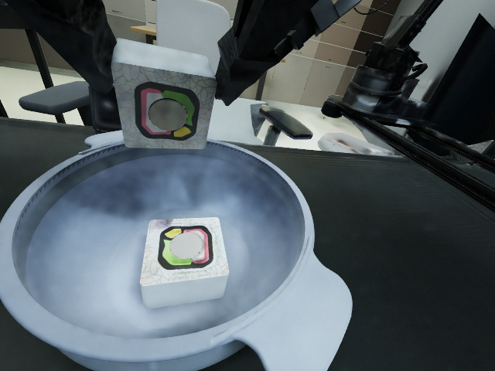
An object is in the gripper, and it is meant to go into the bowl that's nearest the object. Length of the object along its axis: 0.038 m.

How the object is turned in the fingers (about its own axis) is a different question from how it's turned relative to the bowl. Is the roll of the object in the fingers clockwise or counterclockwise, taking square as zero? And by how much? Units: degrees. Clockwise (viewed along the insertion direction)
8° counterclockwise
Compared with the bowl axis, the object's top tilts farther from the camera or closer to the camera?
Closer
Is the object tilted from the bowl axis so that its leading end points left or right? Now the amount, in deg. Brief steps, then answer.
Leading end at [166, 134]
30 mm back along its center line: [167, 77]
If it were straight, that would be at [163, 71]
The difference has a component of 3.5 px right
At about 2.51 px/mm, that's 3.5 / 2.51 = 1.4 mm
Its top leans asin(1.4 / 30) = 3° that way, so its leading end points left
Answer: 3° left
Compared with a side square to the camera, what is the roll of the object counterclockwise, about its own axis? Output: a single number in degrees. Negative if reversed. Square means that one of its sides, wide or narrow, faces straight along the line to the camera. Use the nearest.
4
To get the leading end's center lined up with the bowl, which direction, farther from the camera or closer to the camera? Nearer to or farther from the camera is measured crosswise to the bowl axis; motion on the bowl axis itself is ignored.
Closer
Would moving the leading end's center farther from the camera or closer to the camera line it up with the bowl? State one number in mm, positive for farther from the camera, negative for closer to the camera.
-33.2
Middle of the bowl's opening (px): [185, 193]
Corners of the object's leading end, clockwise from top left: [126, 119], [198, 125], [204, 149], [125, 147]
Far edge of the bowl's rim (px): [181, 139]
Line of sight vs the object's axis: 52°
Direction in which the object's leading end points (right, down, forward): [-0.29, 0.63, 0.72]
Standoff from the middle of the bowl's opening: 12.6 mm
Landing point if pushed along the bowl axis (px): [167, 156]
